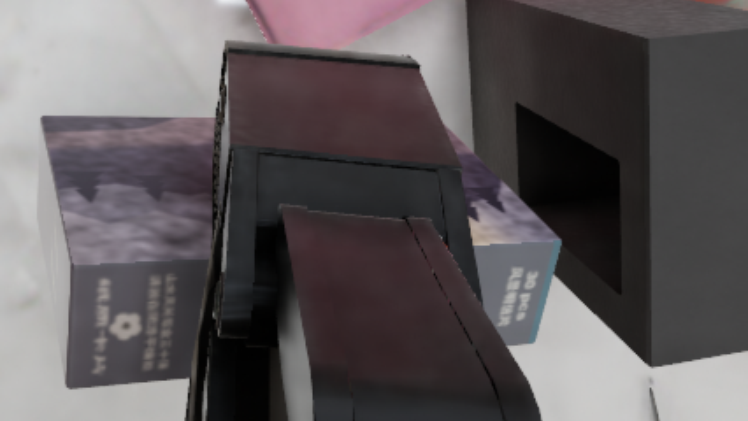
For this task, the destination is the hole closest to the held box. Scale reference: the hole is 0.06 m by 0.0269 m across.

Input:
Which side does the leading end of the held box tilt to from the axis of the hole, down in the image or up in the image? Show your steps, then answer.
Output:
Leading end at (485, 222)
50 mm back along its center line: (253, 231)
If it were straight, that would be at (245, 255)
The difference has a component of 23.2 px up in the image
At about 5.15 px/mm, that's 23.2 / 5.15 = 4.5 mm
Its back end leans asin(4.5 / 50) = 5° that way, so its leading end points down in the image
Answer: down
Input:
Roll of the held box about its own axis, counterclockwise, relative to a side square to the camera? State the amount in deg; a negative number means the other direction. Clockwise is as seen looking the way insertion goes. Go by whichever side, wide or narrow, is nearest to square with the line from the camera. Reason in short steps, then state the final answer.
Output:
Across its leading end, its midline runs from (474, 269) to (496, 172)
Square to the camera, that would run from (487, 277) to (483, 166)
So it's rolled about 30° clockwise
Answer: -30
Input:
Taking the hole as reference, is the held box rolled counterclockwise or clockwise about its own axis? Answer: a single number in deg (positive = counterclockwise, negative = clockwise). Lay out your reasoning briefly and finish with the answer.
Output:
Across its leading end, its midline runs from (474, 269) to (496, 172)
Matched to the hole, that would run from (479, 274) to (491, 168)
So it's rolled about 13° clockwise
Answer: -13
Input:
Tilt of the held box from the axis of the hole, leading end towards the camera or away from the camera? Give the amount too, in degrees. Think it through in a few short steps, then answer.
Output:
If it were straight, the held box would be seen about 75° from end-on
It's seen about 61° from end-on
Its back end leans 75 - 61 = 14° towards the camera, so its leading end points away from the camera
Answer: 14 deg away
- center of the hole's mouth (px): (562, 187)
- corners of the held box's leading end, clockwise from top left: (441, 118), (565, 240), (537, 345), (423, 208)
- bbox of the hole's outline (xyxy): [515, 101, 621, 297]
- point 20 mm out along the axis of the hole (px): (472, 200)
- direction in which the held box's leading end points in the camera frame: [0.90, 0.00, 0.43]
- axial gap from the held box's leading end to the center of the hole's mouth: 17.9 mm
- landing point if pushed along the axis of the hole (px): (565, 210)
